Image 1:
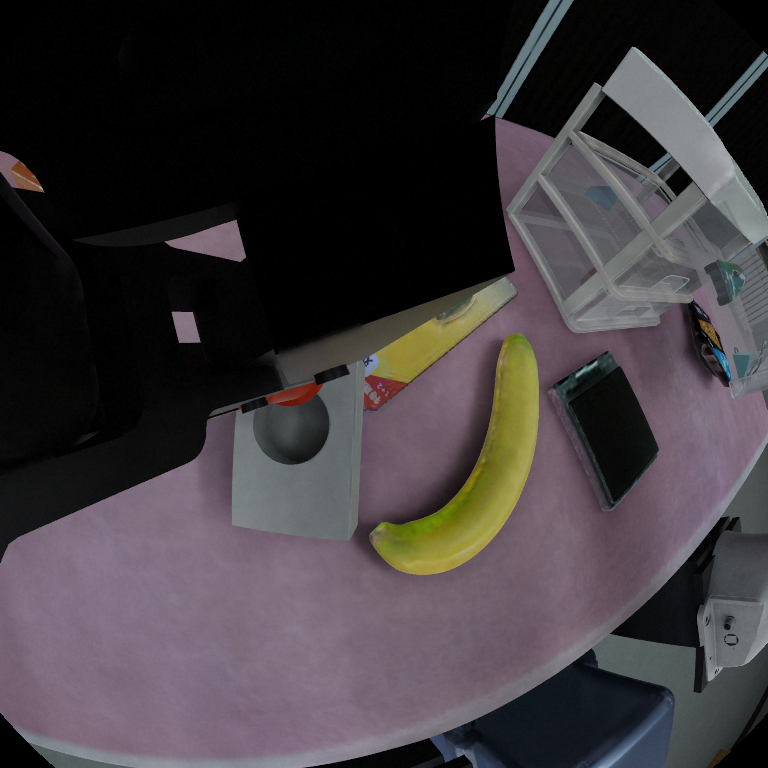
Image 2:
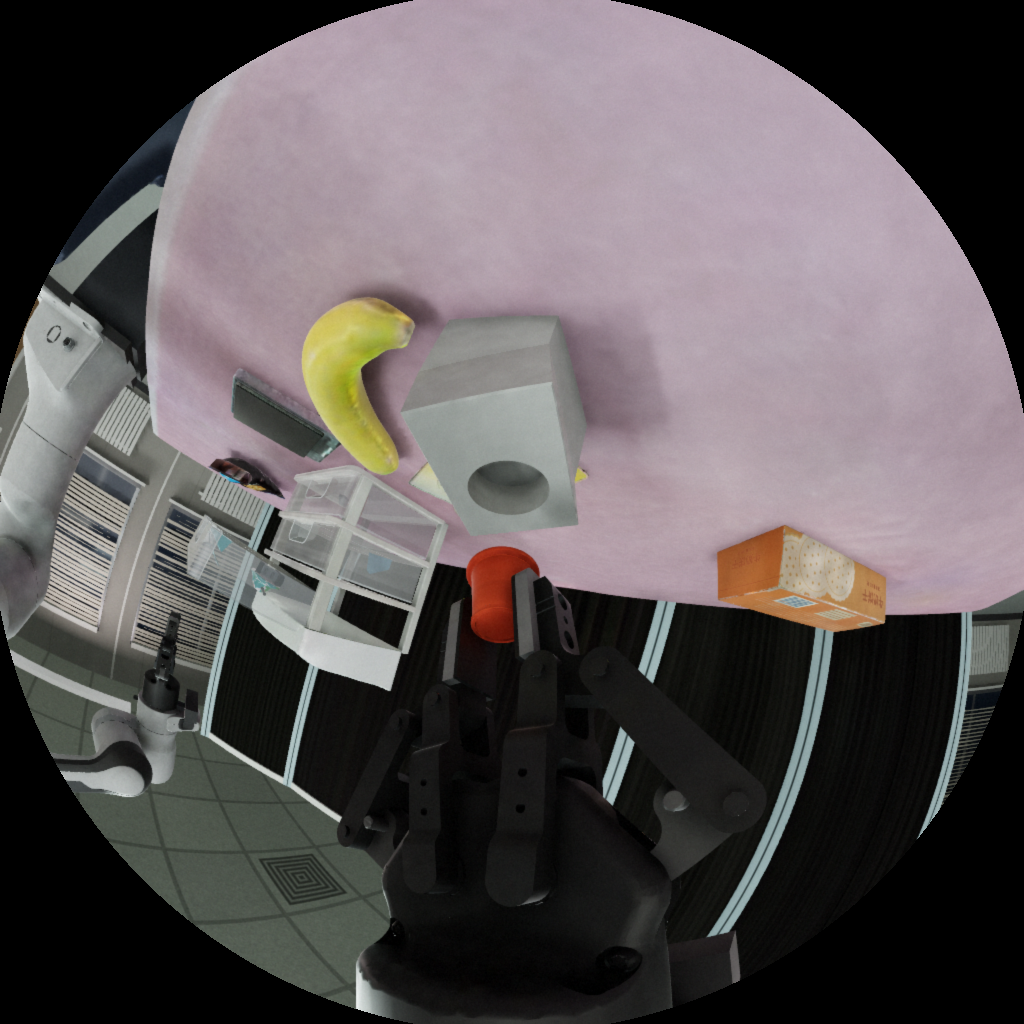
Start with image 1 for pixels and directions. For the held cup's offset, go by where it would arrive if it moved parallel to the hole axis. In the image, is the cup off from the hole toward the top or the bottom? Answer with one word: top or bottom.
top
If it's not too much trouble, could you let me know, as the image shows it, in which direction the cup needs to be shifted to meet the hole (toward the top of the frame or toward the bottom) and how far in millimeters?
Toward the bottom of the frame, 22 mm
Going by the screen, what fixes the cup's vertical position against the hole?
Bring it lower
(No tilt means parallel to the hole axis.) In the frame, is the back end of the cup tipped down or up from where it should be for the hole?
down
